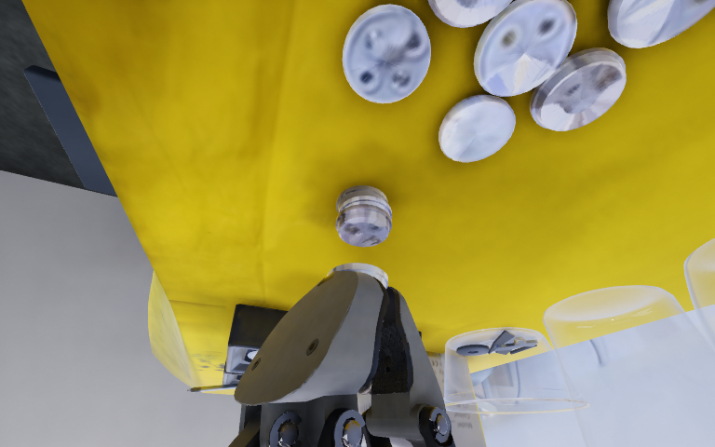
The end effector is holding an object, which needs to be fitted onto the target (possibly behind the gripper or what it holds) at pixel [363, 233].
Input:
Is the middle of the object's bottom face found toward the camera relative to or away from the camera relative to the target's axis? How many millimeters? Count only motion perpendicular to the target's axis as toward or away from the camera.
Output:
Away, 5 mm
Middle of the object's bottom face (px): [357, 277]
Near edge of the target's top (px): [363, 216]
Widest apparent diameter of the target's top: 51 px
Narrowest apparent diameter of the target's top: 30 px
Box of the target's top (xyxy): [338, 216, 389, 247]
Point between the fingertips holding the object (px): [356, 275]
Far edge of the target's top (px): [363, 247]
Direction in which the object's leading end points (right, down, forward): [0.03, -0.78, 0.63]
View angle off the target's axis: 53°
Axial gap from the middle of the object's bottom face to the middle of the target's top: 20 mm
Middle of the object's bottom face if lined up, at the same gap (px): [363, 272]
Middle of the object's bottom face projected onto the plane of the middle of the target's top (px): [358, 239]
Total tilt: 1°
